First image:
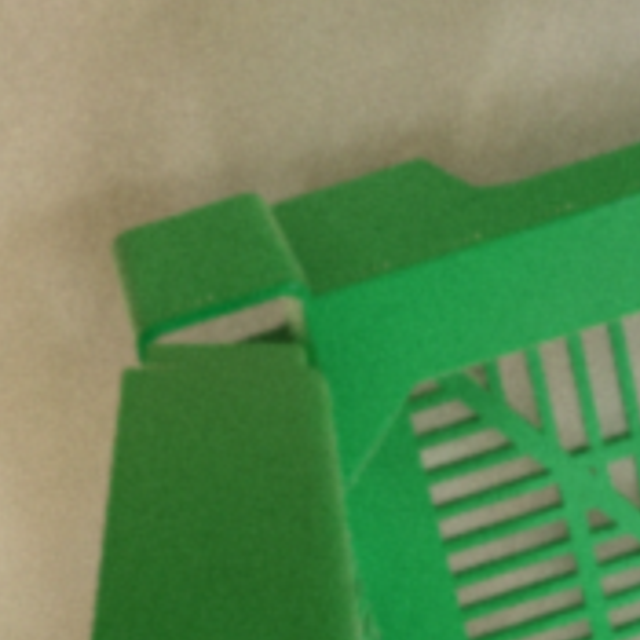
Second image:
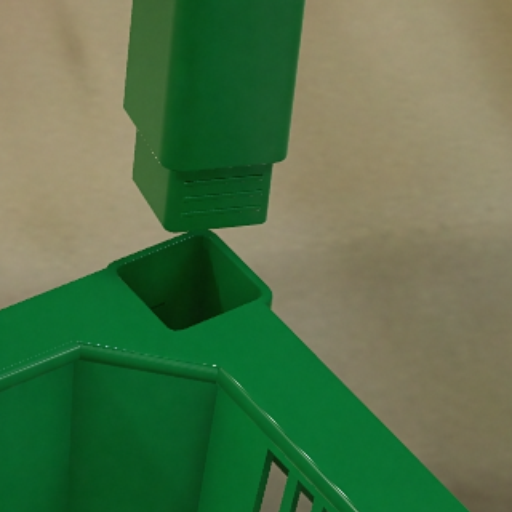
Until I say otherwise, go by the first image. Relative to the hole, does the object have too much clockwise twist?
Yes.
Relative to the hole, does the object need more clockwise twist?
No.
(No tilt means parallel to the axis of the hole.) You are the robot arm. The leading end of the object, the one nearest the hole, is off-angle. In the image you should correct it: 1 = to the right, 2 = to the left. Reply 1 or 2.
2
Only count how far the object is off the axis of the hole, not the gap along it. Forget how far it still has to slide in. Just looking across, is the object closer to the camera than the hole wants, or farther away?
closer
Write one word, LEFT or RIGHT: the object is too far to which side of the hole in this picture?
LEFT
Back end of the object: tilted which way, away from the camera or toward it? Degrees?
Toward the camera, 8°
